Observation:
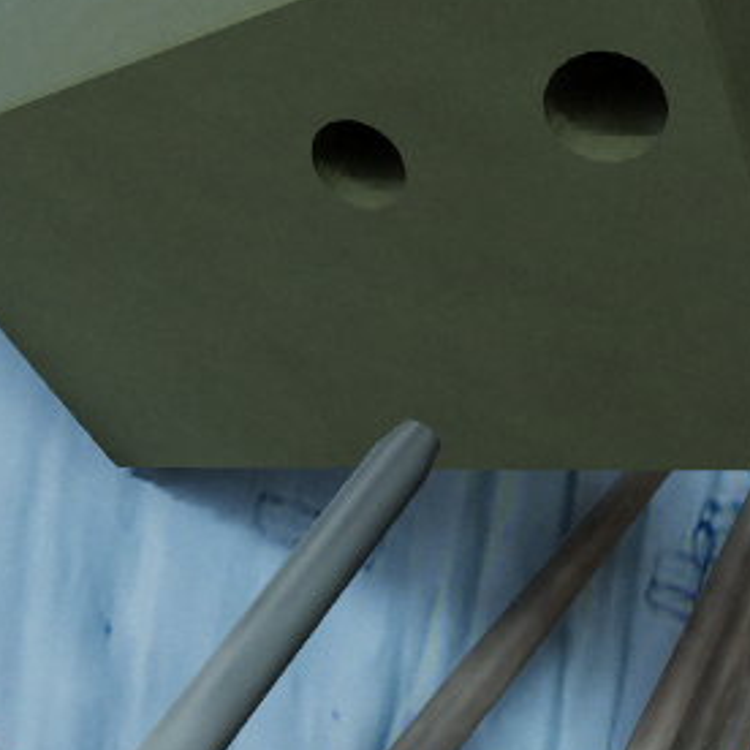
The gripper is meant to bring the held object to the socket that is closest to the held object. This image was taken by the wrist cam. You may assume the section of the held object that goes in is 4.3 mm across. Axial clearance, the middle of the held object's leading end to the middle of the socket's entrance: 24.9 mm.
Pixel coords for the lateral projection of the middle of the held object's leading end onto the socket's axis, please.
(407, 433)
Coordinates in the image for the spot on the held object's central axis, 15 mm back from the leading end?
(264, 641)
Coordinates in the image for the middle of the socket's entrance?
(604, 108)
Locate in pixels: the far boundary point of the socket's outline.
(577, 154)
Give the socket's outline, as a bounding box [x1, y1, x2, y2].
[543, 51, 667, 161]
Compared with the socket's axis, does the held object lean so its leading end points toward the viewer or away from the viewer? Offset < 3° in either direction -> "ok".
Toward
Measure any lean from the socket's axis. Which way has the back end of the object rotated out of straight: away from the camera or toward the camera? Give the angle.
Away from the camera, 10.3°
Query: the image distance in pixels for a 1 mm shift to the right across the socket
16.3
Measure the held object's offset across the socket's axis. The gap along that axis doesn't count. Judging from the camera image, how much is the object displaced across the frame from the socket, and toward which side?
0.8 mm toward the right
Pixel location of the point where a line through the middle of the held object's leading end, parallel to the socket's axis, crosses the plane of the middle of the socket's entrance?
(619, 106)
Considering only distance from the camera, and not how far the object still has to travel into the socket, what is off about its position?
It is too close to the camera
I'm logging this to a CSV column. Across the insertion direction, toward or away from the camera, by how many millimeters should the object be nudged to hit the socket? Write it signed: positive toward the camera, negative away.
-0.6
